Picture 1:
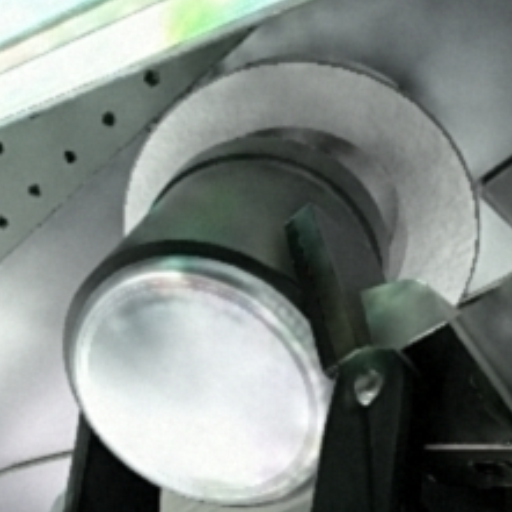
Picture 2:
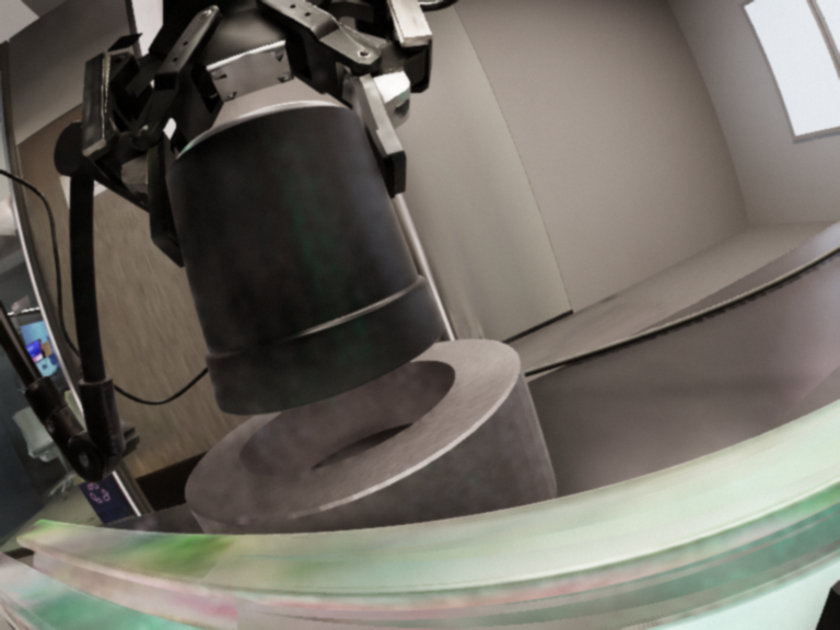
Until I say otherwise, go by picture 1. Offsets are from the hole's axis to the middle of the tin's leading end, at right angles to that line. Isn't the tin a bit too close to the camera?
Yes
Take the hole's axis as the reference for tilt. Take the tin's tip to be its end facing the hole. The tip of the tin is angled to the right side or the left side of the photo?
It is angled to the right side.
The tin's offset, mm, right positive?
-6 mm
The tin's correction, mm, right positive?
6 mm
